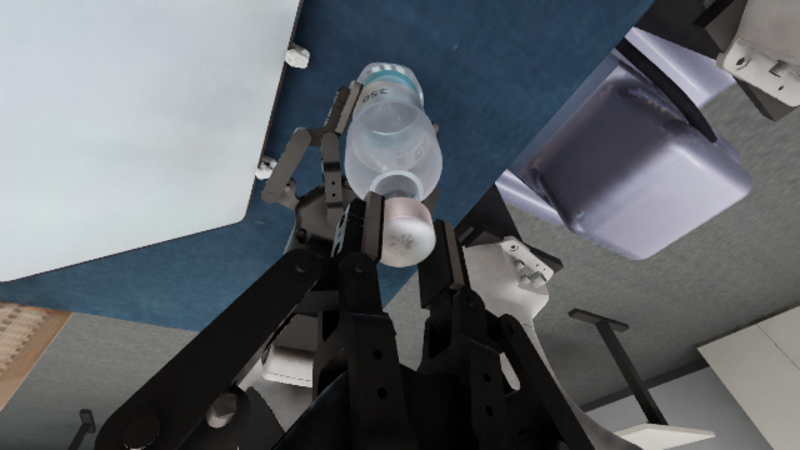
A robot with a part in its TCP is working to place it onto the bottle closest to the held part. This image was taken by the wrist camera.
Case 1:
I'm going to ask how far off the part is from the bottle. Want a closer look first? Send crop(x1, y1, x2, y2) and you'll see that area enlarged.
crop(320, 100, 490, 270)
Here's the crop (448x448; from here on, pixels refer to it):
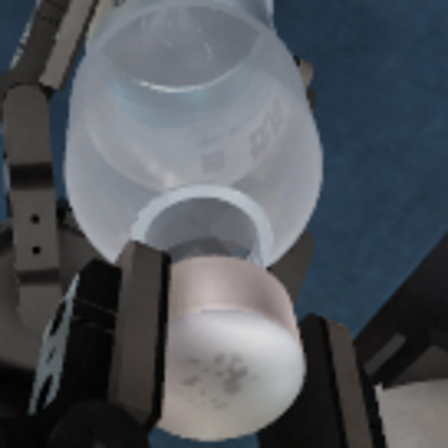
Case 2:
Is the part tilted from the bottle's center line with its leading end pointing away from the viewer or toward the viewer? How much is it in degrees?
away, 5 degrees
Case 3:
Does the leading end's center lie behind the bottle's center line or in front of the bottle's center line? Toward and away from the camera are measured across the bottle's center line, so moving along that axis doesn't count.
in front
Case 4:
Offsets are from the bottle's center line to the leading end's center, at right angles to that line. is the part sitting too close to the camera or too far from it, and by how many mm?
too close to the camera, 8.9 mm
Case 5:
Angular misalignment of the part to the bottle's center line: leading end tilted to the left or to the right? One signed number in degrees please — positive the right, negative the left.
-1
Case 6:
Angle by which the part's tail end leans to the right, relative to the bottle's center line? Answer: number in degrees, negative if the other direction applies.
1
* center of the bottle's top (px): [201, 245]
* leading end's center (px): [210, 324]
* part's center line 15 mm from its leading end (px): [216, 380]
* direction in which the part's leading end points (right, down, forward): [-0.07, -0.63, 0.78]
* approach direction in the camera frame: [-0.07, -0.69, 0.72]
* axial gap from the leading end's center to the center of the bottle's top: 34.3 mm
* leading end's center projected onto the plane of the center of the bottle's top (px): [198, 211]
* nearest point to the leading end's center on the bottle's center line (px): [212, 358]
